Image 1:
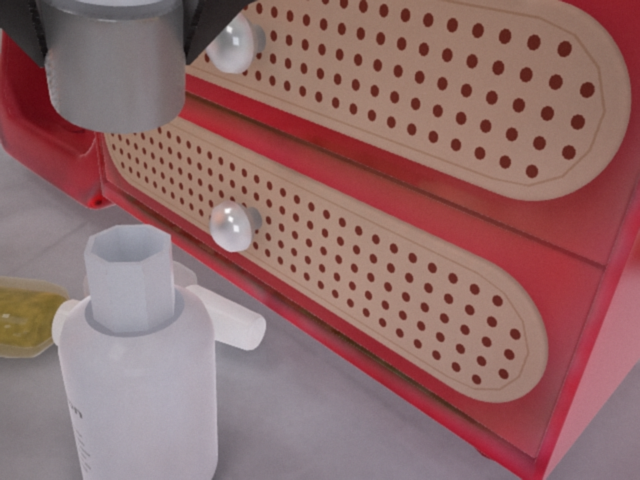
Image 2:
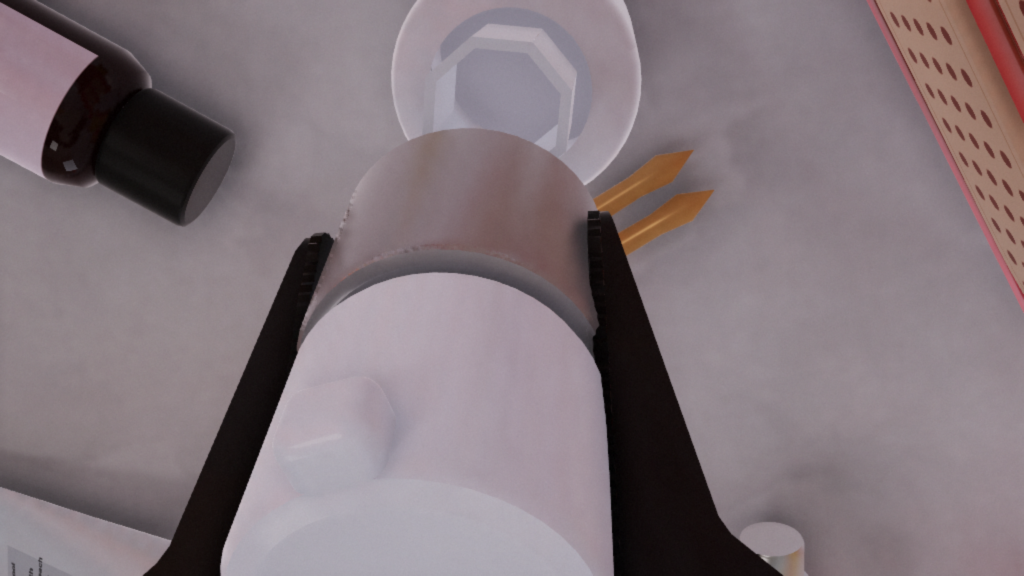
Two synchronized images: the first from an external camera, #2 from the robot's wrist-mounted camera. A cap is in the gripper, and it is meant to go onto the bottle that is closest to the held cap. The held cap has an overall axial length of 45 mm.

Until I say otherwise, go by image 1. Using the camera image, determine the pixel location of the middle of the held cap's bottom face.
(120, 100)
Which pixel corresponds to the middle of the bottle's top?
(128, 243)
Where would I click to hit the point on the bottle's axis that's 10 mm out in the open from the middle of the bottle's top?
(124, 205)
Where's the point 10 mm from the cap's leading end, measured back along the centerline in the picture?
(116, 53)
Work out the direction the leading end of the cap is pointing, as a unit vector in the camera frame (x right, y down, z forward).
[-0.16, 0.73, 0.67]
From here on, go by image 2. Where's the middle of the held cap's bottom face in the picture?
(474, 242)
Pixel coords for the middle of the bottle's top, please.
(496, 114)
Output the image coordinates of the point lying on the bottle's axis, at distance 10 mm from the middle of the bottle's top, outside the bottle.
(487, 128)
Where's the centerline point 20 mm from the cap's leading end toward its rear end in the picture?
(454, 369)
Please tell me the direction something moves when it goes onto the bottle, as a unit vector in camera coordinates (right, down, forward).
[0.09, -0.33, 0.94]
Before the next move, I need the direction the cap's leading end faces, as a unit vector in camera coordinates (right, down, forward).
[0.05, -0.54, 0.84]
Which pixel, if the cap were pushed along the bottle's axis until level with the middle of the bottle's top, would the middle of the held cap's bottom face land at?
(509, 161)
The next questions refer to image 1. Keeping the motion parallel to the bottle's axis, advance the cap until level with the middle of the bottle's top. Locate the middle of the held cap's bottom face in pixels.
(136, 257)
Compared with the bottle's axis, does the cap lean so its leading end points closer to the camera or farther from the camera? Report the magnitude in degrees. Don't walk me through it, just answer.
14 degrees farther
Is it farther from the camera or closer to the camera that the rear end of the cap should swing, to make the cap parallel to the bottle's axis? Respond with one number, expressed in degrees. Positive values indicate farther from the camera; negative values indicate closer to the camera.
14
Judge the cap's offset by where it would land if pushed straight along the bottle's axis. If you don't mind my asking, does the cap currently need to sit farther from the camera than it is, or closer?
farther
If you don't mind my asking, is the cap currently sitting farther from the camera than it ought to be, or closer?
closer
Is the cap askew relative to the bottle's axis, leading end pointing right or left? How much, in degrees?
1 degree left
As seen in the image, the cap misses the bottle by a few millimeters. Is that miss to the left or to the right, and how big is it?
To the right, 1.3 mm
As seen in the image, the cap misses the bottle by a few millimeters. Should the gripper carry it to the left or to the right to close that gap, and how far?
To the left, 1.3 mm
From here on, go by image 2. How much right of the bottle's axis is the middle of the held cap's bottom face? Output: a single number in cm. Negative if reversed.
0.17
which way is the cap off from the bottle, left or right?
right
